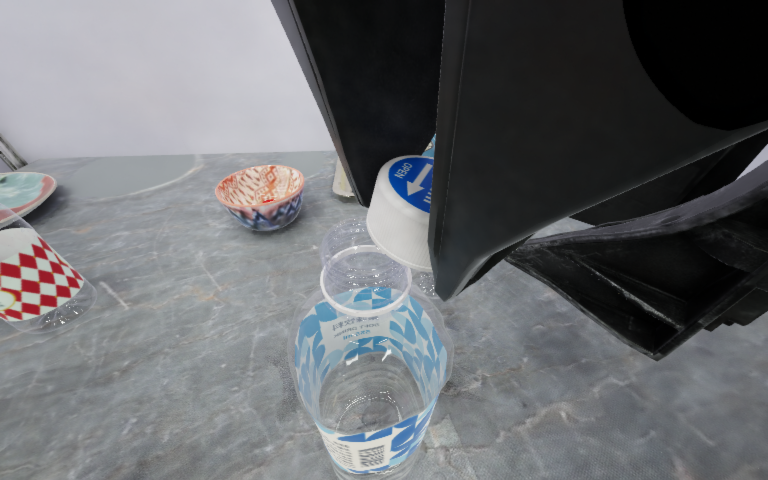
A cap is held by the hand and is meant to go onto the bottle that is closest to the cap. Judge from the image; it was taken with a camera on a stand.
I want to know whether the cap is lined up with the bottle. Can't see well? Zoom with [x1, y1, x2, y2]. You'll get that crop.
[240, 120, 580, 460]
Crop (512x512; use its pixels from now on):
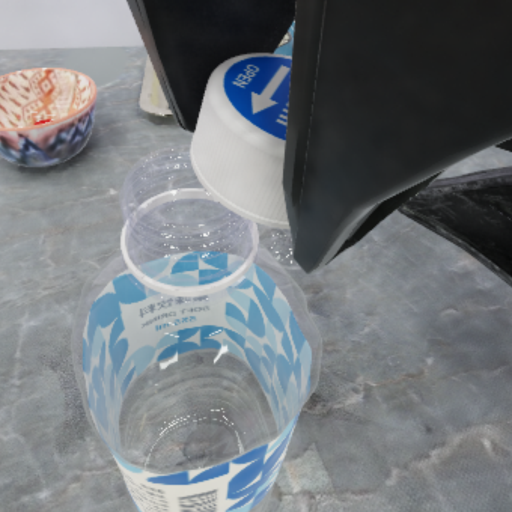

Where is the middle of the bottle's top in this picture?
(190, 180)

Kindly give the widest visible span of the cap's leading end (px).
167

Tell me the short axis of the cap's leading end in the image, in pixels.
105

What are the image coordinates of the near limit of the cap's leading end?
(274, 227)

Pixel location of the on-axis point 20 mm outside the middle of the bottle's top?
(186, 86)

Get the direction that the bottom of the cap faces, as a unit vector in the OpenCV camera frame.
[-0.21, 0.69, 0.69]

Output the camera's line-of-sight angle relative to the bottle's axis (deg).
50

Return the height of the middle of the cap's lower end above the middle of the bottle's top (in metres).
0.0054

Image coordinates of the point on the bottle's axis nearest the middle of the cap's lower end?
(189, 157)

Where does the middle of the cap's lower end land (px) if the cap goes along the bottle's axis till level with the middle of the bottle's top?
(268, 186)

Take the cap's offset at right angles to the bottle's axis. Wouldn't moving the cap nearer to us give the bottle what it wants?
No

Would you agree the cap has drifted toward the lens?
Yes

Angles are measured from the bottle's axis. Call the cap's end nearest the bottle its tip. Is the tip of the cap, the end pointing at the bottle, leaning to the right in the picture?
No

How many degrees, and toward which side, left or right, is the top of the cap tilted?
11 degrees, right

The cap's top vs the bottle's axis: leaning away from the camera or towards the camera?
towards

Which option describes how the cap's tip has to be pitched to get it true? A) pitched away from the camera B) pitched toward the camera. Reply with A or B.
B

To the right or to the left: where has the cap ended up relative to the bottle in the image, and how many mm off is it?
To the right, 15.2 mm

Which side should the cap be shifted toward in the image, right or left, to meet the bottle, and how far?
Left, 15.2 mm
